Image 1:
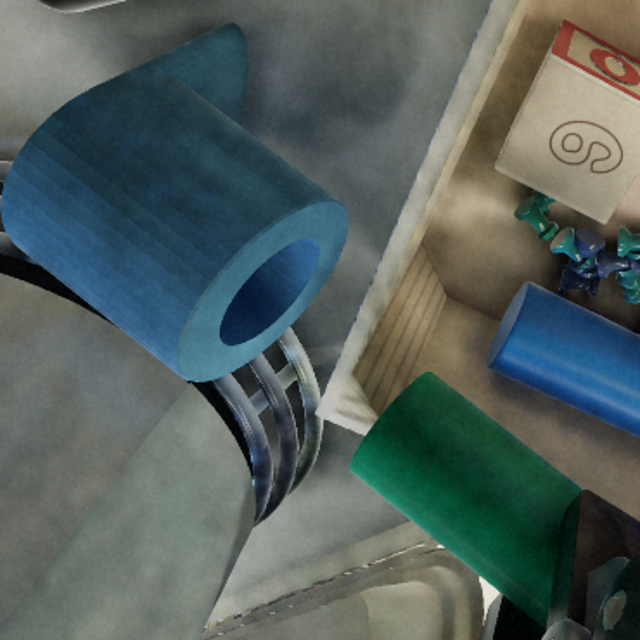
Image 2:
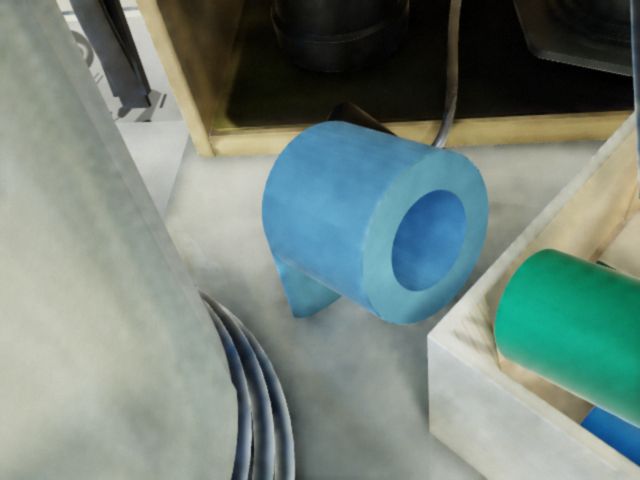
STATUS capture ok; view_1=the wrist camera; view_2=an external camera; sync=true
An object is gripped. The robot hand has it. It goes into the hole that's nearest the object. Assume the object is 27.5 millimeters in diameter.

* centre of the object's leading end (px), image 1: [390, 418]
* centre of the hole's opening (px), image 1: [272, 292]
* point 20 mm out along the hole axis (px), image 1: [342, 346]
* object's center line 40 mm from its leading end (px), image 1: [532, 531]
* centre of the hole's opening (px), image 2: [430, 241]
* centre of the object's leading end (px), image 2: [531, 304]
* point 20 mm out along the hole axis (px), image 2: [488, 265]
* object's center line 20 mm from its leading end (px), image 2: [613, 340]
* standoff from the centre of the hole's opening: 38 mm
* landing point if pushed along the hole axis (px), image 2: [412, 251]
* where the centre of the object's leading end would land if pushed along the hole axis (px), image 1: [258, 316]
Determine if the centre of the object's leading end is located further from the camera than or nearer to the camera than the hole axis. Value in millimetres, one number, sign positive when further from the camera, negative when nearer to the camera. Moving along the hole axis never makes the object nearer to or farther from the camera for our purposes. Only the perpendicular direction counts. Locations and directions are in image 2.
-5
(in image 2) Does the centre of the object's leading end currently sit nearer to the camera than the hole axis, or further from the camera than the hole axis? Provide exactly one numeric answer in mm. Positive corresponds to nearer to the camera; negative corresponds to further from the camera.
5
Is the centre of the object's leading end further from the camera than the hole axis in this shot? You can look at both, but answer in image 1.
yes
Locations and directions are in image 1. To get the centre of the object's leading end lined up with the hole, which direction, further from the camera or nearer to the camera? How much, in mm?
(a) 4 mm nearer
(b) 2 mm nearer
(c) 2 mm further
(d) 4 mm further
a
